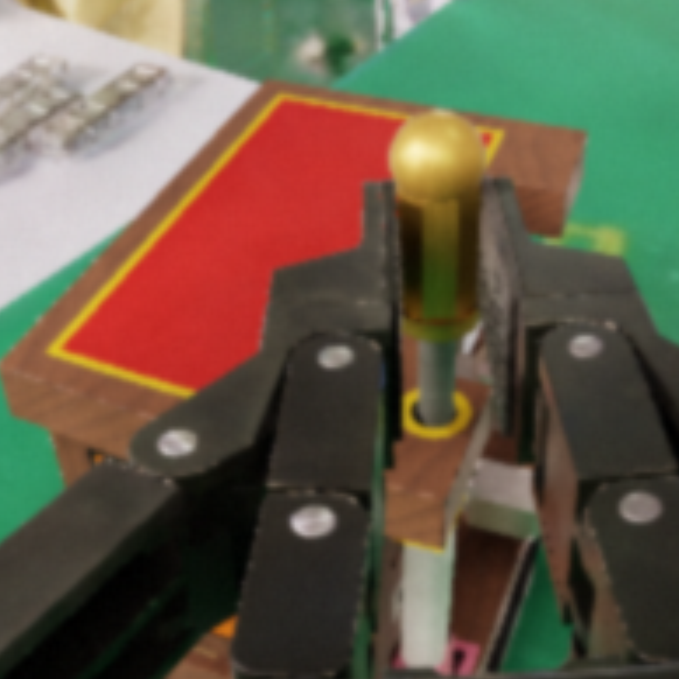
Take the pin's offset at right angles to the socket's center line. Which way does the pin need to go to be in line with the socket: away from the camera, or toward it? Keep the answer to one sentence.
It needs to go away from the camera.
